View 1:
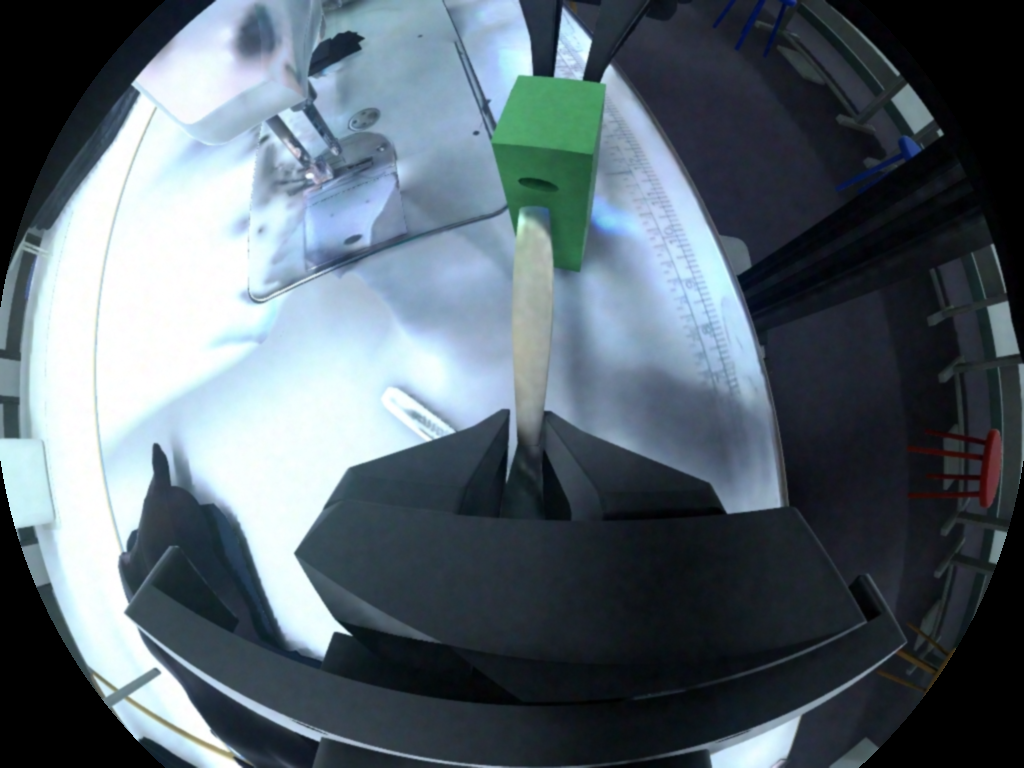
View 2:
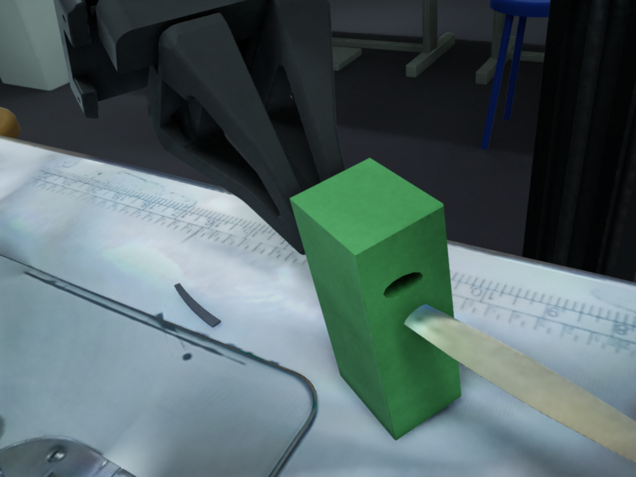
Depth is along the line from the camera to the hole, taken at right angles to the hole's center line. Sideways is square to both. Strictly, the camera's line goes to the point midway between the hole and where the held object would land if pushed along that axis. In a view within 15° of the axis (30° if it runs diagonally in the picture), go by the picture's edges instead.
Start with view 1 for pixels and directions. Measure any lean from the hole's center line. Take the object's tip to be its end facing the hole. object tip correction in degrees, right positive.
12
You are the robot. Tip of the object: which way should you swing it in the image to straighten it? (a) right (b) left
a
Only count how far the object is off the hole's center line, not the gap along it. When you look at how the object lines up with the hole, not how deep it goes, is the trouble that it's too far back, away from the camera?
Yes
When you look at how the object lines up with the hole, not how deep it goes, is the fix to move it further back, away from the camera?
No
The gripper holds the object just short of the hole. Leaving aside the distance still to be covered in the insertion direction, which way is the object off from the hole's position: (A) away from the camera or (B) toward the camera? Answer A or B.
A
